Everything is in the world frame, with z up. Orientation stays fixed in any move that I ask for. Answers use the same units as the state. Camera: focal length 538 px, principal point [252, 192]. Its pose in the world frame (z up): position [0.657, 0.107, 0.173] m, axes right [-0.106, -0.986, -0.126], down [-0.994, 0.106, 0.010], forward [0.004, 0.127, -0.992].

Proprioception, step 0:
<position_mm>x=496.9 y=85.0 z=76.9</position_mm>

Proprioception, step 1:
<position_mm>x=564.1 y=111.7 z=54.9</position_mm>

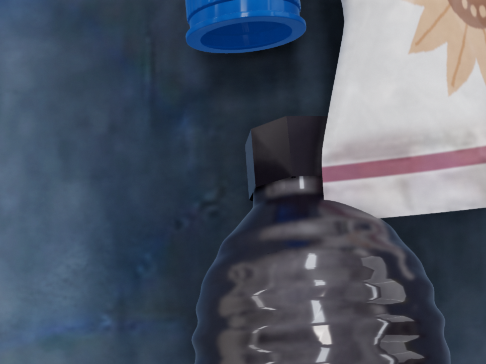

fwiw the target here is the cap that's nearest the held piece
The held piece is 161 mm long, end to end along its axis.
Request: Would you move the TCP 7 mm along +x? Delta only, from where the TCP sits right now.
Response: x=7.0 y=0.0 z=0.0
